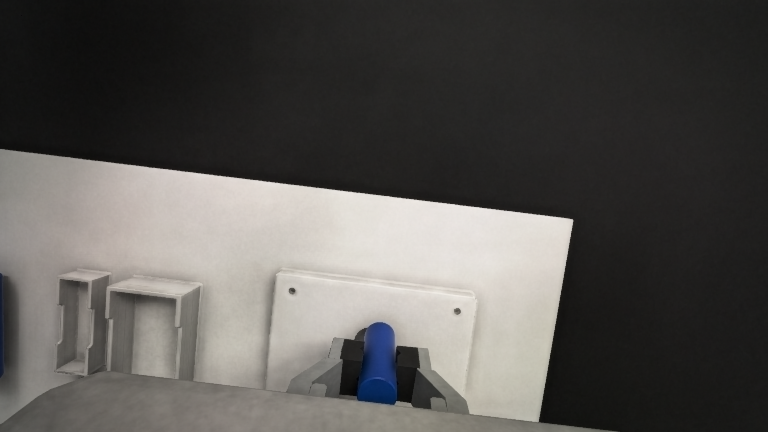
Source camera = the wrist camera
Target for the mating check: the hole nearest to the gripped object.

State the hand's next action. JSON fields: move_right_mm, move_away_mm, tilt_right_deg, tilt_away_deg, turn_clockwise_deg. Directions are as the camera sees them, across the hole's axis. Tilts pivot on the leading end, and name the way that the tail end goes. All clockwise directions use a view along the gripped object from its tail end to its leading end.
{"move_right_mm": -5.1, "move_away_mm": 7.1, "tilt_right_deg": 0, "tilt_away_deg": -4, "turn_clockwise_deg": 0}
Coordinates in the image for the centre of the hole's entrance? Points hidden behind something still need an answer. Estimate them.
(369, 343)
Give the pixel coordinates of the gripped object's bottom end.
(379, 335)
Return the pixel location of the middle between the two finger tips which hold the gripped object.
(379, 353)
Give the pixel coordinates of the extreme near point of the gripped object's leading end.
(381, 321)
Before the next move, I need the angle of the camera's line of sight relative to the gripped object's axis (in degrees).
28
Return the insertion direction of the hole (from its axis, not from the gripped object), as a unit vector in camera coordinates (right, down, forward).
[0.01, -0.09, 1.00]
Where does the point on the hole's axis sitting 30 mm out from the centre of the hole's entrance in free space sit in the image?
(366, 371)
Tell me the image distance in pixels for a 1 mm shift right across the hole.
1.8
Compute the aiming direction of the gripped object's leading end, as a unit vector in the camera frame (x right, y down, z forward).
[0.01, -0.16, 0.99]
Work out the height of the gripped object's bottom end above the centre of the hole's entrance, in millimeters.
6
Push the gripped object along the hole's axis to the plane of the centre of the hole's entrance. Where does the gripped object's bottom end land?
(380, 331)
